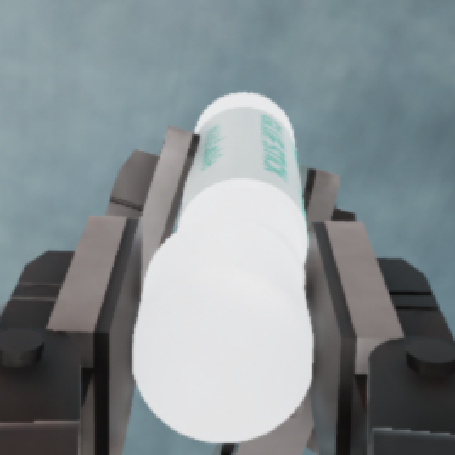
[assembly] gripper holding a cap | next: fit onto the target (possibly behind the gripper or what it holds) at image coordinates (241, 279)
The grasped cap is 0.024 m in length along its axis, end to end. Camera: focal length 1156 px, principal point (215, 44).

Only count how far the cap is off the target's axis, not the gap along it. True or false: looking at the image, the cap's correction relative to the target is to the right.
True
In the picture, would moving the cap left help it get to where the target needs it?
No
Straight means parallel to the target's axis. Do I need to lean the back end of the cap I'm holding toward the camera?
No.
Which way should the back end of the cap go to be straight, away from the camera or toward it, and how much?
Away from the camera, 4 degrees.
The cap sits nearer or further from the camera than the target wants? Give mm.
Nearer, 3.7 mm.
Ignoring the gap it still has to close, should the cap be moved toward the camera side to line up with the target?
No
